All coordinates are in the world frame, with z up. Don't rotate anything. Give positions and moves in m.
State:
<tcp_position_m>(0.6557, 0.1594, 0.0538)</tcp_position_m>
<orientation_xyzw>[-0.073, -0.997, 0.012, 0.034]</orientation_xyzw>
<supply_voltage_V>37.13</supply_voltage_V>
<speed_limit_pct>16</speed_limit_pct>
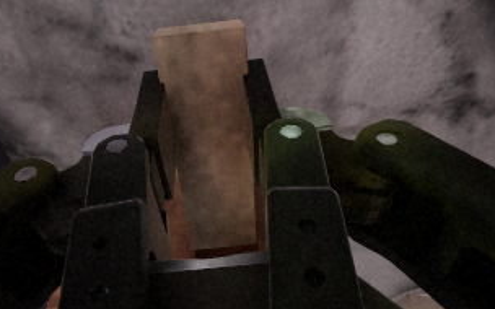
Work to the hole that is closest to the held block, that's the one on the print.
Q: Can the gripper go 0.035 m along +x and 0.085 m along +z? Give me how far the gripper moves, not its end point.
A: (0.0350, 0.0000, 0.0850)
